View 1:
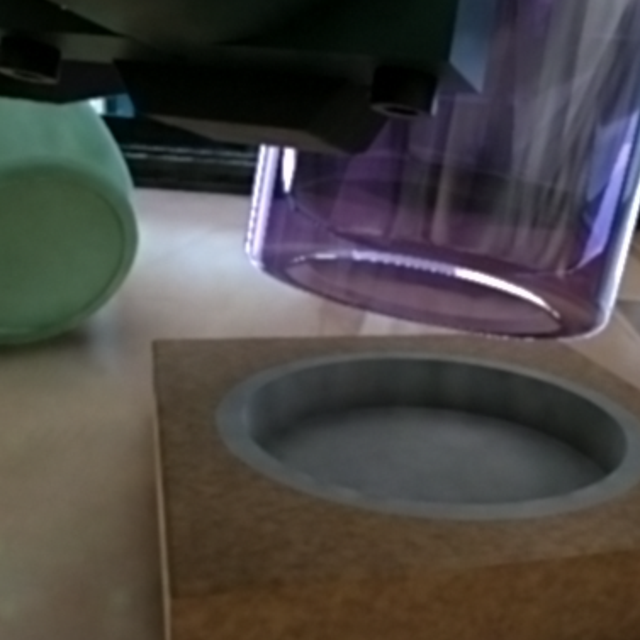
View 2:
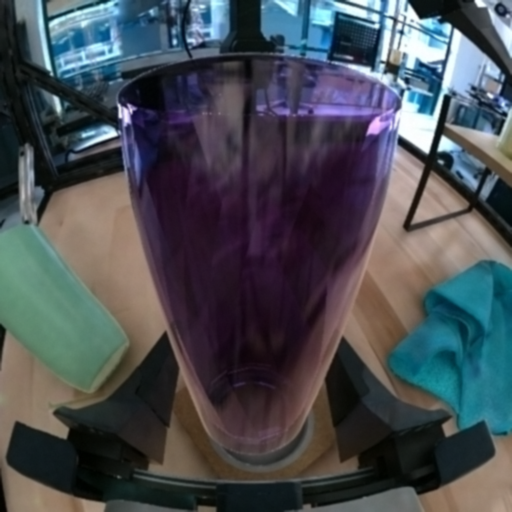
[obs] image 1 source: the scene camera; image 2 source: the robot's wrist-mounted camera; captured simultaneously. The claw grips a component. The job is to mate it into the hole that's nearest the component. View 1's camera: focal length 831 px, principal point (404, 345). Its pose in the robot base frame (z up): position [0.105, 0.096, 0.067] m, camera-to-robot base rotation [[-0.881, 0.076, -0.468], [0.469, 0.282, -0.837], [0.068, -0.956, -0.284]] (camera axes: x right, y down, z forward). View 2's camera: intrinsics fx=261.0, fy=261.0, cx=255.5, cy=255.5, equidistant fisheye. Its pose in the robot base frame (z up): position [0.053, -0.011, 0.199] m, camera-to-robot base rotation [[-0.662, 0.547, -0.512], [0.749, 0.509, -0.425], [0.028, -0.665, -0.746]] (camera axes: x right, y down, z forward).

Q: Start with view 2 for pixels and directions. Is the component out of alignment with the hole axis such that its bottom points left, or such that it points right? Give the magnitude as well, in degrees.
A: 0°
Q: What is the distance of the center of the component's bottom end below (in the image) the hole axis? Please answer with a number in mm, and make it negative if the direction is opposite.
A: -5
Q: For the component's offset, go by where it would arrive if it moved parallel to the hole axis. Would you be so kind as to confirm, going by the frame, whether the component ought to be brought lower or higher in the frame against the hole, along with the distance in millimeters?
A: Lower, 5 mm
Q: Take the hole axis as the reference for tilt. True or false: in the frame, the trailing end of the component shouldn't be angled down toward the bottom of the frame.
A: False
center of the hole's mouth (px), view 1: (434, 415)
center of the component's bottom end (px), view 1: (422, 299)
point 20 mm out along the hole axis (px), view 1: (444, 301)
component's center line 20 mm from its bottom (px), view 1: (445, 188)
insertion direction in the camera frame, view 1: [-0.07, 0.96, 0.28]
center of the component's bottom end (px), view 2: (252, 410)
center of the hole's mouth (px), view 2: (260, 421)
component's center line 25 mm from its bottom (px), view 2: (253, 386)
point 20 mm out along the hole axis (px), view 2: (261, 418)
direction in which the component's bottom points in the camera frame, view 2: [-0.02, 0.92, 0.40]
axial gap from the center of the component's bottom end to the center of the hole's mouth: 19 mm
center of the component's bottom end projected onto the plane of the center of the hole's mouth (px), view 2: (252, 414)
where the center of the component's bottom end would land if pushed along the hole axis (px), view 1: (414, 401)
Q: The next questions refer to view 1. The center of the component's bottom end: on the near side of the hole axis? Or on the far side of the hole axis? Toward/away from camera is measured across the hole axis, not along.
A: far side
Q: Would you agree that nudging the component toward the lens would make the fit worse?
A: No
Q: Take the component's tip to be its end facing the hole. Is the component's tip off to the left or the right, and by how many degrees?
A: The left, 7°
